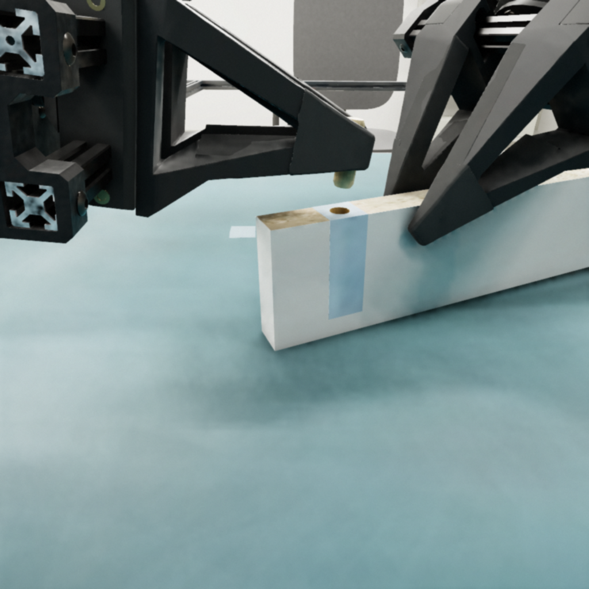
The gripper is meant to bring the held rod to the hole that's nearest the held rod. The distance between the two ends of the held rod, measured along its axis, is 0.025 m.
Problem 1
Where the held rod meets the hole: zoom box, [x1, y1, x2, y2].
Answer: [270, 90, 430, 250]
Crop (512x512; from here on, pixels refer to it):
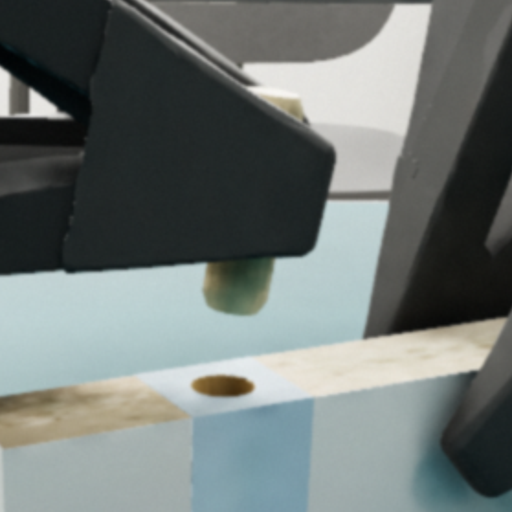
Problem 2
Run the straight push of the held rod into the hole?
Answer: Not yet. Swing the held rod's top 7° left, pivoting on its lower end. Move the held rod 0.06 cm left and 0.06 cm to the near side. Then slide it straight in.
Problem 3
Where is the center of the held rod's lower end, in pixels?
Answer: [232, 307]
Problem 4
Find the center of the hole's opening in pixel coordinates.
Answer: [222, 386]
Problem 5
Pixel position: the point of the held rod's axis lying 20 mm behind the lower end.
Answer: [264, 136]
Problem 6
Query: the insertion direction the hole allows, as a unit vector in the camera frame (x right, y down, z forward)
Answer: [0.00, 0.86, 0.50]
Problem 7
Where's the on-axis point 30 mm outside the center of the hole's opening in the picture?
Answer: [237, 133]
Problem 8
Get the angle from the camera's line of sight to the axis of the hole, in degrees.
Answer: 71°
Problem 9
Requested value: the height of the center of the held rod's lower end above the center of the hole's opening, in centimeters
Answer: 0.97 cm
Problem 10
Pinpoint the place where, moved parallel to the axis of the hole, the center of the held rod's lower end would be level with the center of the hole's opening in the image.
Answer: [227, 384]
